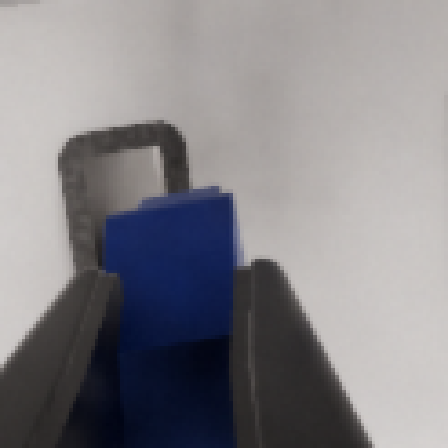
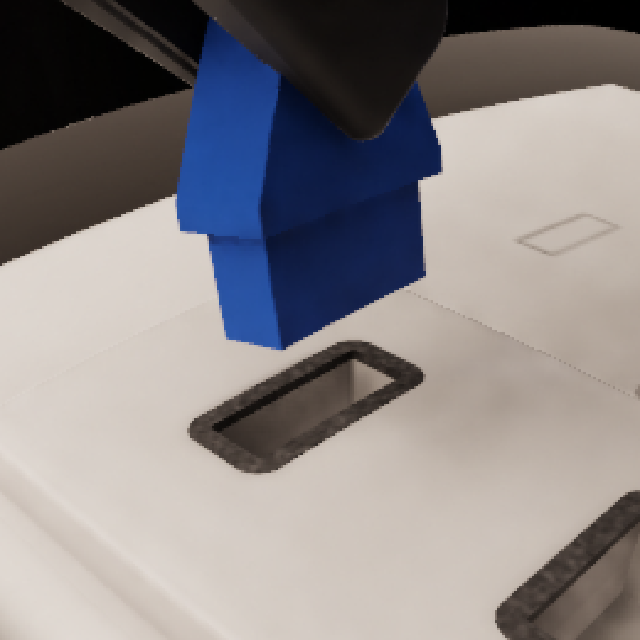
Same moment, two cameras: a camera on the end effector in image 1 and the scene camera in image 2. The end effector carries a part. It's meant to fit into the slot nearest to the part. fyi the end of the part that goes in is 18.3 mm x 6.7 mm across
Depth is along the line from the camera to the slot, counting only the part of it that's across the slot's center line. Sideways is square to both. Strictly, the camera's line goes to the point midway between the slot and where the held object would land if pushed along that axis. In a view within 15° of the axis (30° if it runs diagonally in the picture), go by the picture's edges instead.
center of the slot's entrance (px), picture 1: (135, 252)
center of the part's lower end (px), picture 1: (199, 296)
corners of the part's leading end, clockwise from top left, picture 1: (140, 199), (219, 184), (257, 389), (181, 400)
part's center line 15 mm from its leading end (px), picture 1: (191, 356)
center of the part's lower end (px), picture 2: (330, 304)
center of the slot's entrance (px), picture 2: (310, 399)
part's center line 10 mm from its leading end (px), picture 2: (316, 192)
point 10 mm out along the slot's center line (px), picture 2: (308, 308)
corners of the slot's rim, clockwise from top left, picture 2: (208, 427), (353, 348), (406, 375), (260, 459)
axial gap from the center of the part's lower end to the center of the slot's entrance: 12 mm
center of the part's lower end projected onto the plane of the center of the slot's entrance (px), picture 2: (330, 421)
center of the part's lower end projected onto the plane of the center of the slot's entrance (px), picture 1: (181, 259)
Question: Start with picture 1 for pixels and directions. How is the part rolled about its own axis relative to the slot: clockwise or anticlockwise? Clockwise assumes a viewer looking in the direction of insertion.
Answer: anticlockwise
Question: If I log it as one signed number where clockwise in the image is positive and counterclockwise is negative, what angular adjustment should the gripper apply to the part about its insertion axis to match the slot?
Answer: 4°
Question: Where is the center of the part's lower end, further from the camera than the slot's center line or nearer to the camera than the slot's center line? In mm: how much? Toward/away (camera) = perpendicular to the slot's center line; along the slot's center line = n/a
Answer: 2 mm further
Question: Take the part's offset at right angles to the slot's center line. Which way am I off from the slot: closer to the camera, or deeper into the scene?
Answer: Deeper into the scene.
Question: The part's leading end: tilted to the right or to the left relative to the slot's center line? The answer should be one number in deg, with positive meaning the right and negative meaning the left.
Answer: +10
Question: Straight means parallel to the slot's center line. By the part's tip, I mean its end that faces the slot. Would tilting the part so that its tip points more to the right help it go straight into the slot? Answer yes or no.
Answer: no
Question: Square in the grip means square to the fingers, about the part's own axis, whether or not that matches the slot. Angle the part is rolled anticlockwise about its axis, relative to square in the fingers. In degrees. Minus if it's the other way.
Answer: +7
